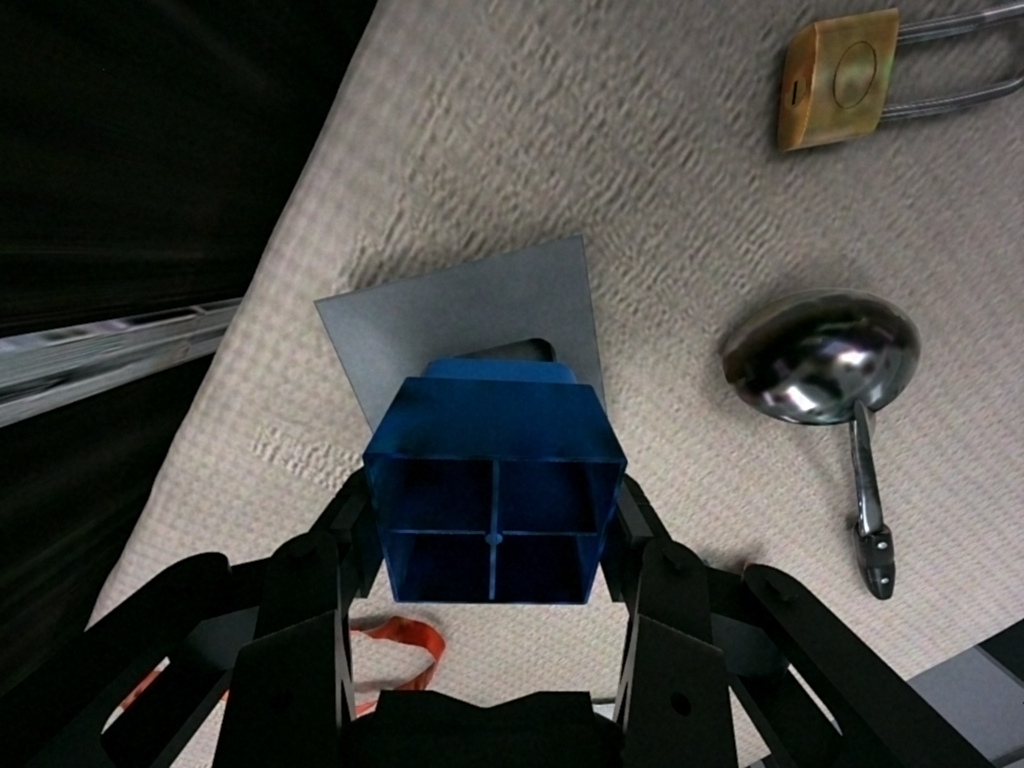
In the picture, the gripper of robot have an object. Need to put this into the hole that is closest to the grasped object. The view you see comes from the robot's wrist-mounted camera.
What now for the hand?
Tilt the object's back end 7° toward the camera, pivoting on its leading end. Roll it 16° counterclockwise, as seen from its back end. Then push it straight in.
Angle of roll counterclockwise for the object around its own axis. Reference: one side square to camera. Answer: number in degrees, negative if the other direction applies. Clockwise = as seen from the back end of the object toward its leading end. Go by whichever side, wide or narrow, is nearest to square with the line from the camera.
0
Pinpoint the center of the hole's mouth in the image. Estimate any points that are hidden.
(499, 413)
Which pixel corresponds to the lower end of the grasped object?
(498, 424)
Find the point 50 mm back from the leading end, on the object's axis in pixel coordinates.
(494, 523)
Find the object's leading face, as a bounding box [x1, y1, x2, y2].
[423, 356, 577, 478]
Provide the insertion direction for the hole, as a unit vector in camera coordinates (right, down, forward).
[-0.03, -0.37, 0.93]
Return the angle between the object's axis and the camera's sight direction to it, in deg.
36°
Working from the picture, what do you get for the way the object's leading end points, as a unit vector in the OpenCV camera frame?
[-0.01, -0.48, 0.88]
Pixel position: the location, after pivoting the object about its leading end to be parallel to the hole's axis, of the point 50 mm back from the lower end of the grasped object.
(497, 507)
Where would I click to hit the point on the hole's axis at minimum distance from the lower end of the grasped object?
(499, 423)
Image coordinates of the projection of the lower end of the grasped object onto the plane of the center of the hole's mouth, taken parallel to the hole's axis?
(498, 413)
